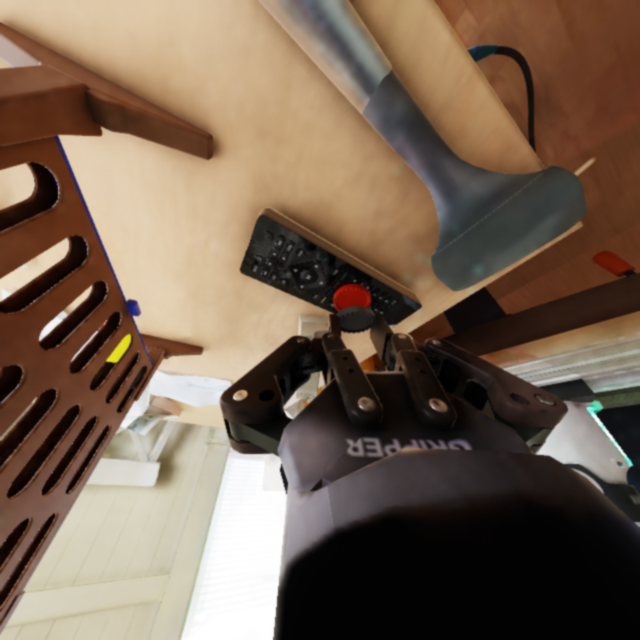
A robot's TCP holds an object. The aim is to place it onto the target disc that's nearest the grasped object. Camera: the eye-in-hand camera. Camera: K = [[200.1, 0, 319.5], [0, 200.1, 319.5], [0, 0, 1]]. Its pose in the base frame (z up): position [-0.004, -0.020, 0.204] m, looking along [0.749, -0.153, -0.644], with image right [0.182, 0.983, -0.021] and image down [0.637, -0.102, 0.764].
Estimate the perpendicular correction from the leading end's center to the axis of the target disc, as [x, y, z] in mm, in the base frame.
[-0.3, -0.3, 0.0]
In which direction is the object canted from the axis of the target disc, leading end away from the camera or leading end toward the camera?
Toward
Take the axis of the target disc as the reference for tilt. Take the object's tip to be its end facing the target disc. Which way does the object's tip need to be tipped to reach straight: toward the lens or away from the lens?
Away from the lens, by 7°.
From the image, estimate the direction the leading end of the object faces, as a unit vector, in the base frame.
[-0.12, 0.01, -0.99]
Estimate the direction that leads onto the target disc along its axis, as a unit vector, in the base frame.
[0.00, 0.00, -1.00]
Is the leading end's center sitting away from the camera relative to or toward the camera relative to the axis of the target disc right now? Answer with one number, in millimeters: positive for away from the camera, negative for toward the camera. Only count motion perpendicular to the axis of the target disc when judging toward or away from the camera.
0.3
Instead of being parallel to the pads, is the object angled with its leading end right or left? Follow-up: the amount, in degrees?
Unclear from this view: somewhere between 21° left and 9° right. I'd look again from closer, or from another side.
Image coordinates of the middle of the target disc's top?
(352, 302)
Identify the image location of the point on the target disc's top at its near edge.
(350, 288)
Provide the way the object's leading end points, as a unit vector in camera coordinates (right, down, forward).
[0.01, -0.84, 0.55]
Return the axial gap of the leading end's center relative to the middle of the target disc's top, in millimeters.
17.2
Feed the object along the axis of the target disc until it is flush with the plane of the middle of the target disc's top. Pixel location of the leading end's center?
(352, 302)
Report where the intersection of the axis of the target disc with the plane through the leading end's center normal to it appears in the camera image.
(353, 317)
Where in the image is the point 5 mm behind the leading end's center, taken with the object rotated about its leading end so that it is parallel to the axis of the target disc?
(354, 321)
